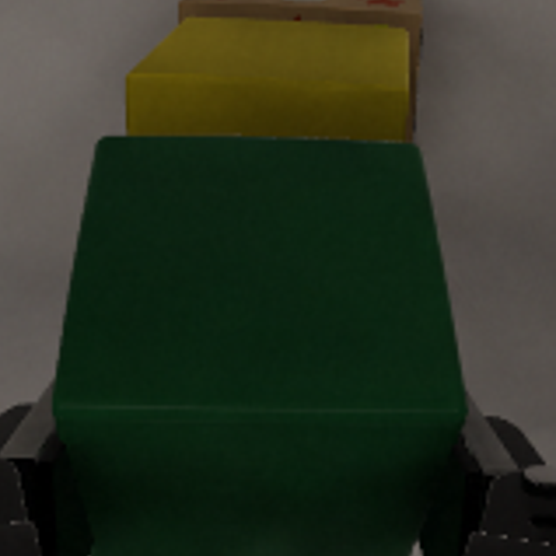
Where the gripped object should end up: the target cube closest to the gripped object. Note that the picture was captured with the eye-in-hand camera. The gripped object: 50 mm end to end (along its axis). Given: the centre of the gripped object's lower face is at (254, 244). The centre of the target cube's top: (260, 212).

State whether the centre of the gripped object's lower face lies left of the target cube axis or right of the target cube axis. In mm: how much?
0.8 mm right
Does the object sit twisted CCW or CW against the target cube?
It sits twisted 3° CW.
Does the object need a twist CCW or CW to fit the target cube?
It needs a 3° twist CCW.
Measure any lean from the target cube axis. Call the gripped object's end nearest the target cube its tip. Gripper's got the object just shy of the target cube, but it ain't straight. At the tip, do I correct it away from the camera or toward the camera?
Away
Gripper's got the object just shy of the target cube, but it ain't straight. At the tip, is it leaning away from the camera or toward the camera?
Toward
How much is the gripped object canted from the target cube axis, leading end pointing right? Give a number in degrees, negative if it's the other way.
-14
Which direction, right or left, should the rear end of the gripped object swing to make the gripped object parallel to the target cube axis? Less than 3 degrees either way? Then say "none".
Left
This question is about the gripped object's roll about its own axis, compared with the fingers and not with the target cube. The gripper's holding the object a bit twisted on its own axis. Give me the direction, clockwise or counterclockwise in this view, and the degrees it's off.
Clockwise, 2°
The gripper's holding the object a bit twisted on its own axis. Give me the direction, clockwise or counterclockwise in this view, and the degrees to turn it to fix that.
Counterclockwise, 2°
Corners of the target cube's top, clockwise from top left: (121, 72), (410, 88), (386, 342), (133, 320)
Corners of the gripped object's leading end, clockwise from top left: (96, 128), (421, 137), (378, 337), (119, 332)
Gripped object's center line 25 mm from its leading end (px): (254, 364)
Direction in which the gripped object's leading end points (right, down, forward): [-0.01, -0.79, 0.62]
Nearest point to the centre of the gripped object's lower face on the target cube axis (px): (249, 243)
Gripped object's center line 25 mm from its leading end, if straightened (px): (228, 318)
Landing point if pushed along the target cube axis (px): (264, 213)
